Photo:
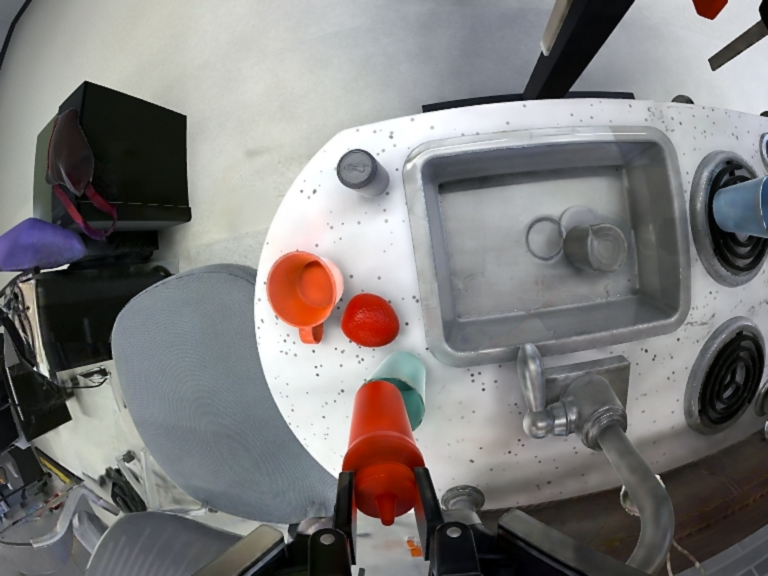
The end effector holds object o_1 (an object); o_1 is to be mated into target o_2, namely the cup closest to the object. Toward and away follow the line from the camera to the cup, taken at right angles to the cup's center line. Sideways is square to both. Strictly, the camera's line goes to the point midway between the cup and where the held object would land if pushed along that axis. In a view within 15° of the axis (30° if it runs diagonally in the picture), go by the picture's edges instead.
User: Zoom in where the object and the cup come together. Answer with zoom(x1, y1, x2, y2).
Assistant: zoom(230, 290, 510, 570)
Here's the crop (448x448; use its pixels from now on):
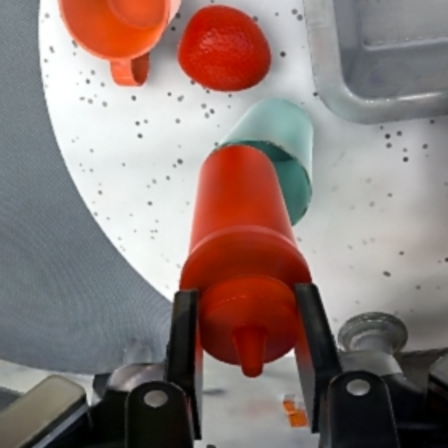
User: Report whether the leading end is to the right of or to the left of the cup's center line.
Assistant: left
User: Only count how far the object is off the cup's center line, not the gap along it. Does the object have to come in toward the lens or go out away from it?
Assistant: out
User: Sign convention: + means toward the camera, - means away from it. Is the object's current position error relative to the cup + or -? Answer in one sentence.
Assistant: The error is +.
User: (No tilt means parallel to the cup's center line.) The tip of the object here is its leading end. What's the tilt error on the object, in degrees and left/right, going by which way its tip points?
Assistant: 13° left
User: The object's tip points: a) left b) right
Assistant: a
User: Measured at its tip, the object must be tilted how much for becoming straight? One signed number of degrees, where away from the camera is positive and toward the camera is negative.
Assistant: -5°
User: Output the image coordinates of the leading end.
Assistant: [237, 178]
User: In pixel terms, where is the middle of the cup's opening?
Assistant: [254, 189]
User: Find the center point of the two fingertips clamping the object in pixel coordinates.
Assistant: [247, 313]
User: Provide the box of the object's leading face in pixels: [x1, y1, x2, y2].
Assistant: [198, 143, 275, 210]
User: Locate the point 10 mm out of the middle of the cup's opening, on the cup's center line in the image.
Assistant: [249, 201]
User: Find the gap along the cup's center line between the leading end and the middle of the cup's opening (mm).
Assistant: 8.7
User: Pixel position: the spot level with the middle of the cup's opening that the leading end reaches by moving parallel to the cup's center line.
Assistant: [241, 168]
